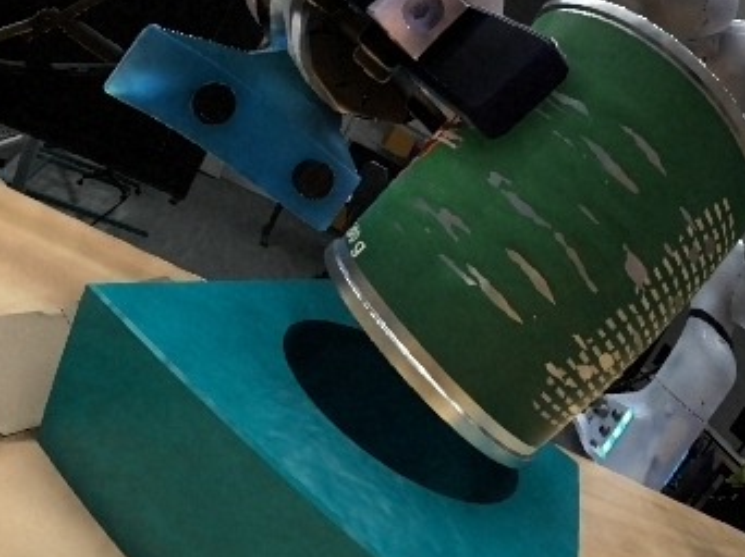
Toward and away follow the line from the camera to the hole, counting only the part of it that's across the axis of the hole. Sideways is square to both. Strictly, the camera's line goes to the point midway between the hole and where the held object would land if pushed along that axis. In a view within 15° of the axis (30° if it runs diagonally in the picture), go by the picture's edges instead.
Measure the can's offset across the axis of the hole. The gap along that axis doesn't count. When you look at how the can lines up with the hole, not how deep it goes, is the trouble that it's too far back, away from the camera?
No

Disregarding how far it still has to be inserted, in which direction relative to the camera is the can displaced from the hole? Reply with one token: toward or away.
toward

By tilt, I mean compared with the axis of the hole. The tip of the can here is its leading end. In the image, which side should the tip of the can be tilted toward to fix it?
Right

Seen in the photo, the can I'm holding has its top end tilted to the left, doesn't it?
No

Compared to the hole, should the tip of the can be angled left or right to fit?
Right.

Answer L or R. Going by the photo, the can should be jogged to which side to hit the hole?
R

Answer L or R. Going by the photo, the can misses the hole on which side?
L
